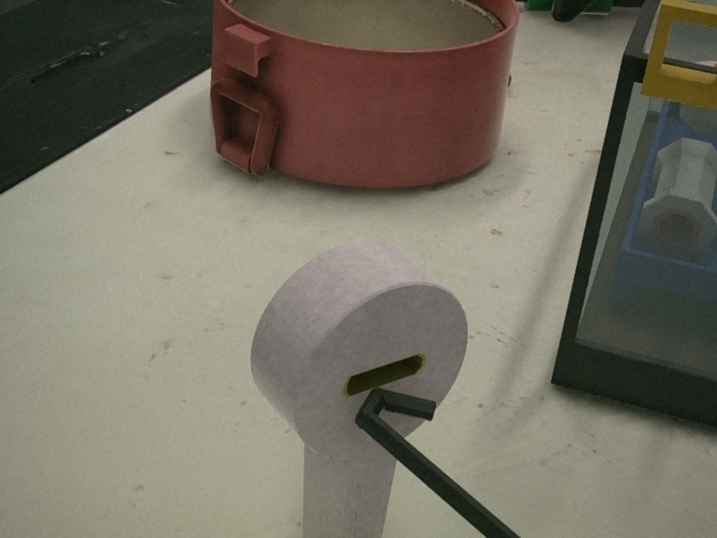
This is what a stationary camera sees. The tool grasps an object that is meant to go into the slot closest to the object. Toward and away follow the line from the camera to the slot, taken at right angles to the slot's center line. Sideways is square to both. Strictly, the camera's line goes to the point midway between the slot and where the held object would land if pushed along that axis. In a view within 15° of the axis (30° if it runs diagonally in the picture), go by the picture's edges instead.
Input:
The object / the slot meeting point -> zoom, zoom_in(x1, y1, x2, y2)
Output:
zoom_in(160, 208, 490, 538)
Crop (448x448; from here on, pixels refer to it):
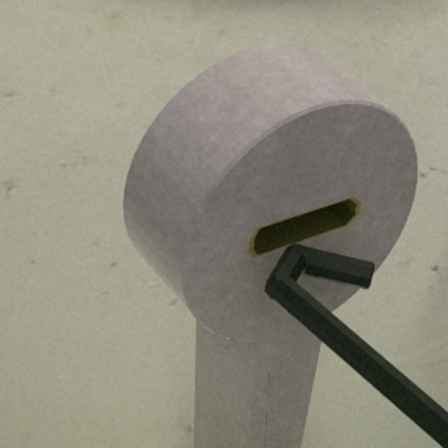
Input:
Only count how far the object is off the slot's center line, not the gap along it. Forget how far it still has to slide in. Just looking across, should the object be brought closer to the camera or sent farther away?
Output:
farther away
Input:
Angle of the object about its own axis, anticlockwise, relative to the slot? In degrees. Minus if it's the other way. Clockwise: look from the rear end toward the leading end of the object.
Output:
-6
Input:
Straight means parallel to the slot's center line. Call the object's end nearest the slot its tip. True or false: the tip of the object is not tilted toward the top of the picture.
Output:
True
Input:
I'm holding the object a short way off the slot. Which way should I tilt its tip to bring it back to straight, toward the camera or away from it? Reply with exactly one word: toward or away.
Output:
away
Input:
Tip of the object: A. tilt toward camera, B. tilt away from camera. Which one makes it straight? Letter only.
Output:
B
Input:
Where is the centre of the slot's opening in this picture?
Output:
(306, 226)
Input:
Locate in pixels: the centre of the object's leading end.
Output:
(286, 251)
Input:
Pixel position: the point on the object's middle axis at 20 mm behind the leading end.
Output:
(362, 315)
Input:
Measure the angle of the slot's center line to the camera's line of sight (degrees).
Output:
51
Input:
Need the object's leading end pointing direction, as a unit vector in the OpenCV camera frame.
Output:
[-0.63, -0.47, 0.62]
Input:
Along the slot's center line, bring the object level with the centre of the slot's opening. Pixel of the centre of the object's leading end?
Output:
(272, 237)
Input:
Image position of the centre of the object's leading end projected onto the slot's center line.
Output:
(319, 239)
